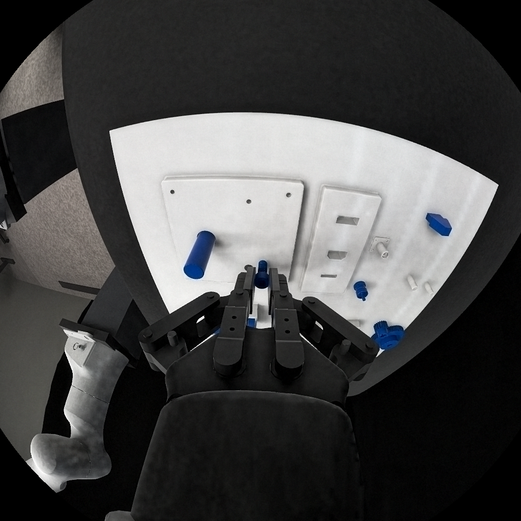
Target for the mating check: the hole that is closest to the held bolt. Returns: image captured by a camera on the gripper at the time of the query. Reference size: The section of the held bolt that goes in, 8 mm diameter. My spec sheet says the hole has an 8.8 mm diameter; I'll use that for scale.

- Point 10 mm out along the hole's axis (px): (248, 275)
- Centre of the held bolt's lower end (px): (263, 263)
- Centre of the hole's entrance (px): (249, 268)
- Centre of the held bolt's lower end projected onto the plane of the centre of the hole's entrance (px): (263, 263)
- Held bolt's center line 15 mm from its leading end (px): (262, 273)

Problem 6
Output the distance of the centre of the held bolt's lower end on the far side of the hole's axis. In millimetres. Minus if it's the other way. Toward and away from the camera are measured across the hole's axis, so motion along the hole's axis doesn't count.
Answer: -8

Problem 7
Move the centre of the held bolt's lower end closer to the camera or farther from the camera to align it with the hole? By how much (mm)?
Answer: 8 mm farther
